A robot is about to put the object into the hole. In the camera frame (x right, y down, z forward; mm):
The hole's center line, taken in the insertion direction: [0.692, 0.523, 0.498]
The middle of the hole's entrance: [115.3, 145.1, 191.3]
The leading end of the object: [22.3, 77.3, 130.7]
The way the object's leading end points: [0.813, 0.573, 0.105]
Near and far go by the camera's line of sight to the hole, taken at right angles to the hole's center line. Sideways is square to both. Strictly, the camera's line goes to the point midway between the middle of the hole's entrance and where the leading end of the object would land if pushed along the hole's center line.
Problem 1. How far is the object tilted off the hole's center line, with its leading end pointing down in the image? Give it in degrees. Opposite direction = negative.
10
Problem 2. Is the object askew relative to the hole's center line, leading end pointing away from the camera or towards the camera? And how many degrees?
towards, 22°
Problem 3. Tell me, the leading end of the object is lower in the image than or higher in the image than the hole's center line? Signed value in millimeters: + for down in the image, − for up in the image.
-0.8
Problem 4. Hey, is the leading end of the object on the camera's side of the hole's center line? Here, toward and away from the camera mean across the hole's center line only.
no
